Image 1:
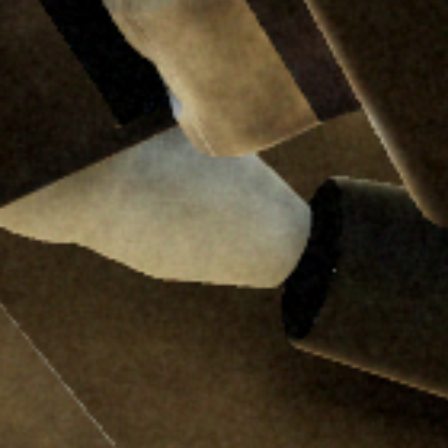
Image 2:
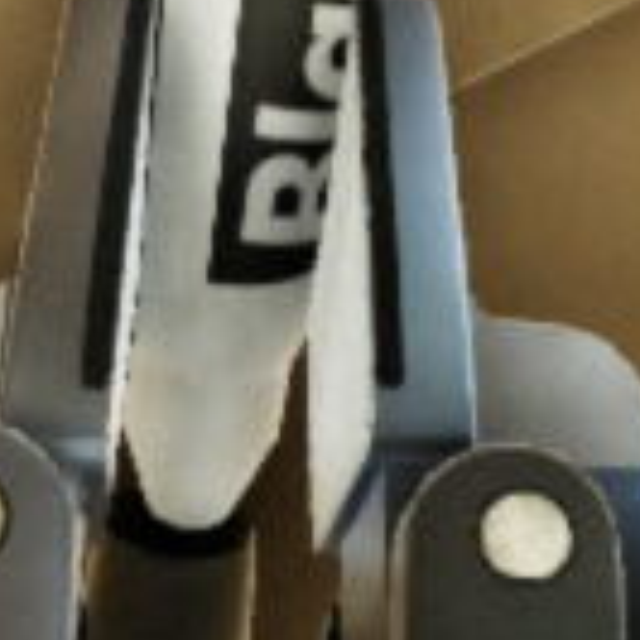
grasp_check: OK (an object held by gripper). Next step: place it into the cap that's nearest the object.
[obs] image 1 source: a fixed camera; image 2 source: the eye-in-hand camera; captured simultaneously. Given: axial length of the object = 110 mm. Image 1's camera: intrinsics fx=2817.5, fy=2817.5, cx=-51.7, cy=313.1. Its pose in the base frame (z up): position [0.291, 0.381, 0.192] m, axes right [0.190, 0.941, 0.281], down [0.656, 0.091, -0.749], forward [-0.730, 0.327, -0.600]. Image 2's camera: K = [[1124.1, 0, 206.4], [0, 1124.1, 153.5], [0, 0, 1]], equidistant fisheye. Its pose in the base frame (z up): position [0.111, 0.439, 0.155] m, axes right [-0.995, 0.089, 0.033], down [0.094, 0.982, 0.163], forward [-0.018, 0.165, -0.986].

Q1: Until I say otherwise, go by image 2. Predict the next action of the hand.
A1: Swing the object's tail end 14° to the far side, pivoting on its leading end. Move the object 0.9 mm left. Then guide it straight in.
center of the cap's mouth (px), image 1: (314, 261)
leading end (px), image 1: (285, 245)
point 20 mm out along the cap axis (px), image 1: (95, 209)
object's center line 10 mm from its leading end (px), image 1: (188, 200)
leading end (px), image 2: (189, 500)
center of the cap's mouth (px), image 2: (177, 523)
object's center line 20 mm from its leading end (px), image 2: (212, 323)
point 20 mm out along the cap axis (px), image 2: (202, 329)
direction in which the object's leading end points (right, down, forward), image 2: [-0.10, 0.92, 0.38]
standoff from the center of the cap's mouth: 2.7 mm
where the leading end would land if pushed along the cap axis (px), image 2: (186, 525)
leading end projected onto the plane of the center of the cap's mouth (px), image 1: (315, 252)

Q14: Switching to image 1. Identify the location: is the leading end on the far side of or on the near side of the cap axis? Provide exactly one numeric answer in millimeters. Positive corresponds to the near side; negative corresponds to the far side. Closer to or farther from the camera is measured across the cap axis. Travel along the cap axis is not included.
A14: -0.5
